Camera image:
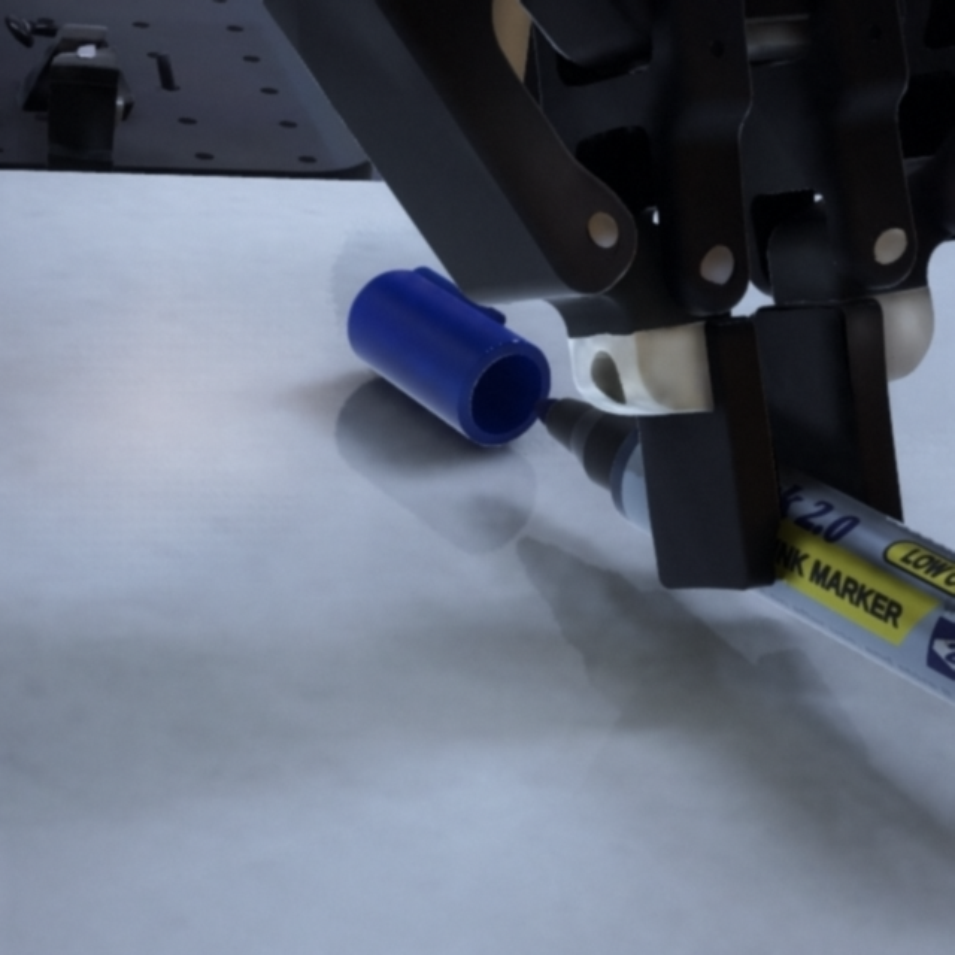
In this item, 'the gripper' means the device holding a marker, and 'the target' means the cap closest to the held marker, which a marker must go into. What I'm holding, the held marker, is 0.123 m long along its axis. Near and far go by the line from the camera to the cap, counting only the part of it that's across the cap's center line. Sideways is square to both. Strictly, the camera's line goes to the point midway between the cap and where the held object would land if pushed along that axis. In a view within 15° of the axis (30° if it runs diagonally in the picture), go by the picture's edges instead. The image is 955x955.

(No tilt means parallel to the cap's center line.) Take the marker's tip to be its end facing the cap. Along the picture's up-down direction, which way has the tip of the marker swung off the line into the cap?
Downward

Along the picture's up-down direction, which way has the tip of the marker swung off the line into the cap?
Downward

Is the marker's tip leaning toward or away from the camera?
It's leaning away from the camera.

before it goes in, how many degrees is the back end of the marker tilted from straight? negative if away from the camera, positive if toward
+3°

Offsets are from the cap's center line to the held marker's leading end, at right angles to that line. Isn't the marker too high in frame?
Yes

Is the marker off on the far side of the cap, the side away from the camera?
No

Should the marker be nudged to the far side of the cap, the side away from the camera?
Yes
